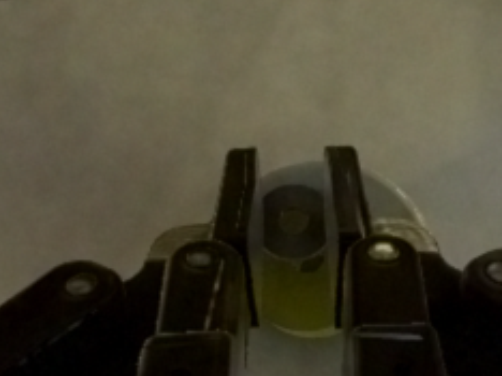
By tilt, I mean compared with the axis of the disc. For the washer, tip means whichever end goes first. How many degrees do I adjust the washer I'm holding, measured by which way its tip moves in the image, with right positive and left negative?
10.4°
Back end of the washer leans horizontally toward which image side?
Right
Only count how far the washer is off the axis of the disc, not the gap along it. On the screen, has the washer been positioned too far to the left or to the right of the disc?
It has been positioned too far to the left.
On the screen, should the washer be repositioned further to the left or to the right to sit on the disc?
It should be repositioned further to the right.
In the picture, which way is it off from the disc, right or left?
left
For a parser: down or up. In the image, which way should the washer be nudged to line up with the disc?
down
